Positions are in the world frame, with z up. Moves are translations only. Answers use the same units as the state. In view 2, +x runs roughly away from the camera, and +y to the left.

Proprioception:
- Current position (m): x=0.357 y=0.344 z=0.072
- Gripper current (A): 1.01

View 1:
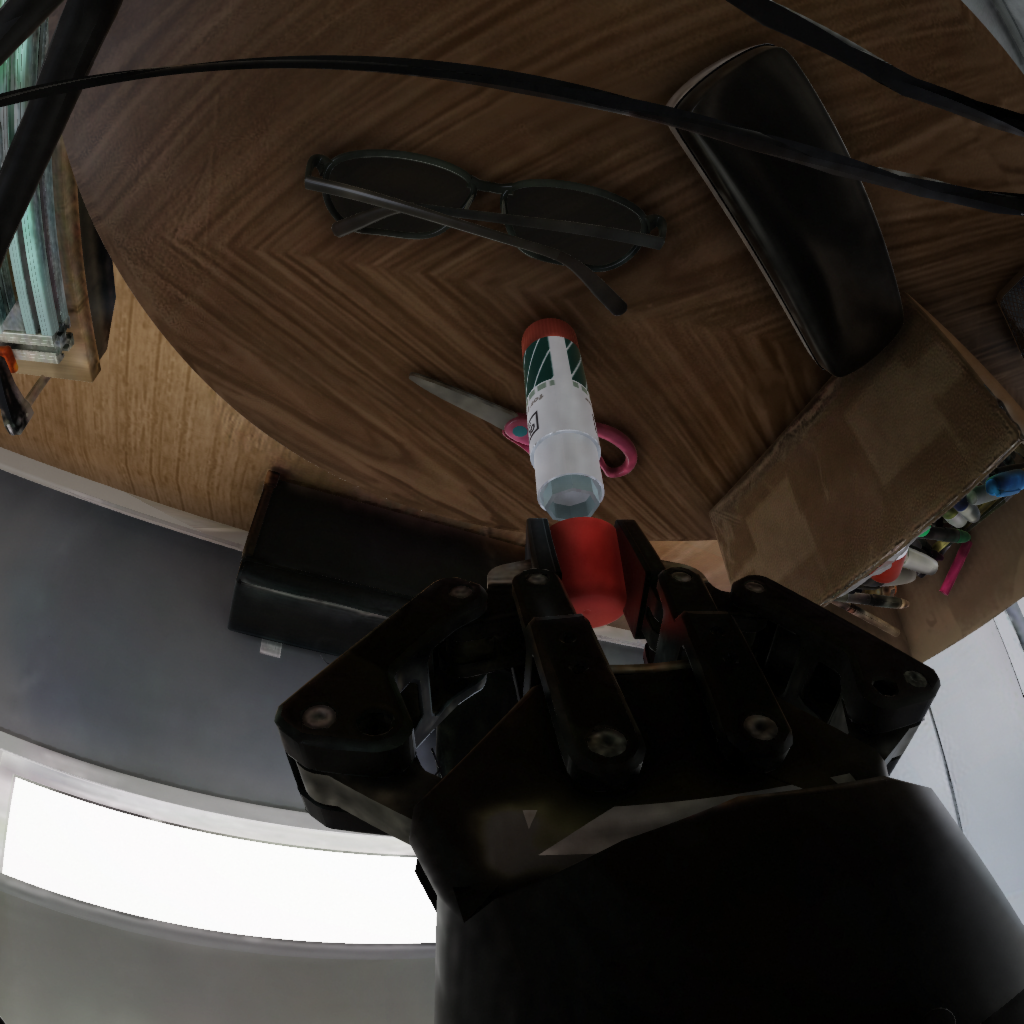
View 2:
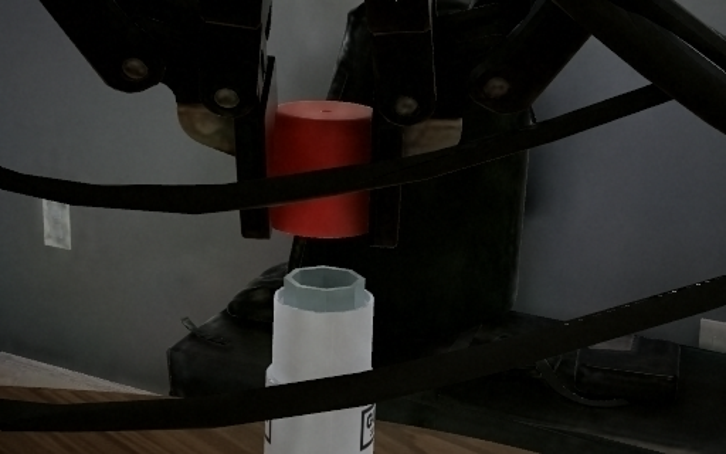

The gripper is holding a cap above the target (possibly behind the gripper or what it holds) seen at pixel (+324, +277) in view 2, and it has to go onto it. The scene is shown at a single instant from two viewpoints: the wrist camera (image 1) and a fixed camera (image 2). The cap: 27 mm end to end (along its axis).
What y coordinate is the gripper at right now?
0.344
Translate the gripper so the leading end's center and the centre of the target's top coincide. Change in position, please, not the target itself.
x=-0.003 y=-0.001 z=-0.013
